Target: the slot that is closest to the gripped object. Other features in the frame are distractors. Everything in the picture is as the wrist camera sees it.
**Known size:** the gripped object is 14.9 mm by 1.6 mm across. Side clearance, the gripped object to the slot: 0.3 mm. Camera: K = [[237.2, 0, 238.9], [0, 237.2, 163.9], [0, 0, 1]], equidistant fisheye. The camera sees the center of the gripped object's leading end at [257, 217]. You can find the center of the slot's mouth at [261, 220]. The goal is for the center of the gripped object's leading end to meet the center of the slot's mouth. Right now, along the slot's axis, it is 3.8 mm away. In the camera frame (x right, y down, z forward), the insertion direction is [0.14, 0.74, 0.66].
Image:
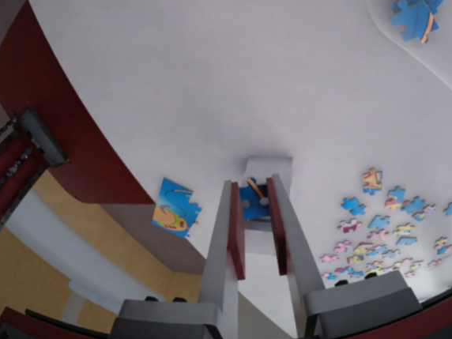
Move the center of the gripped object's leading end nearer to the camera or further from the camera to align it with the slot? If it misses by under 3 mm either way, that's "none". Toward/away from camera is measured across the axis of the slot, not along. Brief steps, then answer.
Leading end at [257, 217], slot at [261, 220]
Gap along the axis ≈ 3.8 mm
Pushed straight in, it lands at [257, 220]
Its miss has a component of 0.1 px nearer to the camera
Scale that way ≈ 1.52 px/mm
Offset = 0.1 / 1.52 = 0.1 mm
So: none
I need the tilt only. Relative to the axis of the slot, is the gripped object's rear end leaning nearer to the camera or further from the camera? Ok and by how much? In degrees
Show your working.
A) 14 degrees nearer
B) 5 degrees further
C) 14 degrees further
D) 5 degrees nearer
Leading end at [257, 217]
20 mm back along its center line: [252, 185]
If it were straight, that would be at [253, 192]
The difference has a component of 7.6 px further from the camera
At about 1.57 px/mm, that's 7.6 / 1.57 = 4.8 mm
Its rear end leans asin(4.8 / 20) = 14° that way, so its leading end points nearer to the camera
So: C
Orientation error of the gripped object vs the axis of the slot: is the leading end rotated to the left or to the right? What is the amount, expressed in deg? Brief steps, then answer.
Leading end at [257, 217]
20 mm back along its center line: [252, 185]
If it were straight, that would be at [253, 192]
The difference has a component of 0.4 px to the left
At about 2.12 px/mm, that's 0.4 / 2.12 = 0.2 mm
Its rear end leans asin(0.2 / 20) = 1° that way, so its leading end points to the right
So: right, 1 degree
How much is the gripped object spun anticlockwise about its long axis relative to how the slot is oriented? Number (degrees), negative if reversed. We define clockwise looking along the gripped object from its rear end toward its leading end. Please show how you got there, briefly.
Across its leading end, its midline runs from [243, 218] to [271, 215]
Matched to the slot, that would run from [243, 216] to [271, 217]
So it's rolled about 15° anticlockwise
So: 15
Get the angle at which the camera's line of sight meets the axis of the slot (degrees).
34 degrees
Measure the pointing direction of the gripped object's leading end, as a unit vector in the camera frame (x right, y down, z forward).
[0.15, 0.88, 0.46]
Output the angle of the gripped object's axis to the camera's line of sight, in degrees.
49 degrees
